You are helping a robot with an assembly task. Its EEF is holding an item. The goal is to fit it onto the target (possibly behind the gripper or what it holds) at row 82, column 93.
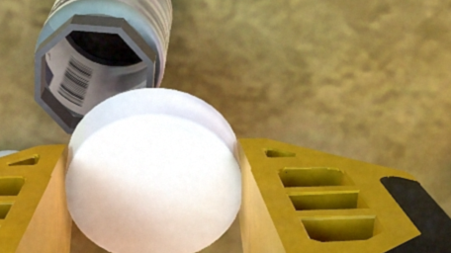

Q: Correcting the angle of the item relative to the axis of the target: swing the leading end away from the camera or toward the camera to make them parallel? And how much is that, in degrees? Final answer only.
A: Away, 7 degrees
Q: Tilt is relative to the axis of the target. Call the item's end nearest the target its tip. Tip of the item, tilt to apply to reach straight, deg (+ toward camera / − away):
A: -7°
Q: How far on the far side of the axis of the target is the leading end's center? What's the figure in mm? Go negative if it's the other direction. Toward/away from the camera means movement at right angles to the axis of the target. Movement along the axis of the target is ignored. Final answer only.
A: 0.6
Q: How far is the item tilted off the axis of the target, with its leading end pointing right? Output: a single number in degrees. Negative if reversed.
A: -6
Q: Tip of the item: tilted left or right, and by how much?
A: Left by 6°
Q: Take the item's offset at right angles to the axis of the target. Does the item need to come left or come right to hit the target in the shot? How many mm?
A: Left, 15.4 mm
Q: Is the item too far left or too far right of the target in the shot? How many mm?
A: Right, 15.4 mm
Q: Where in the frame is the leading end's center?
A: (153, 160)
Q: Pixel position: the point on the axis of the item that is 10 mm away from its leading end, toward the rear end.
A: (153, 191)
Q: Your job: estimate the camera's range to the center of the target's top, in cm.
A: 23.2 cm
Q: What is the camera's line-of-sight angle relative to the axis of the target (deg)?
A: 23 degrees
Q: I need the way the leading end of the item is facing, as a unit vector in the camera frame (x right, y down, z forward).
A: [0.01, -0.55, 0.84]
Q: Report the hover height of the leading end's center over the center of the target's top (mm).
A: 30.0 mm
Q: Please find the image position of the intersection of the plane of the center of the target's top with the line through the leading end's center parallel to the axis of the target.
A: (162, 100)
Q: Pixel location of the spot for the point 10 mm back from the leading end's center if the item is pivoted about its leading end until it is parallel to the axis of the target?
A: (149, 184)
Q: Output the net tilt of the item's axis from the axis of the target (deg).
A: 9 degrees
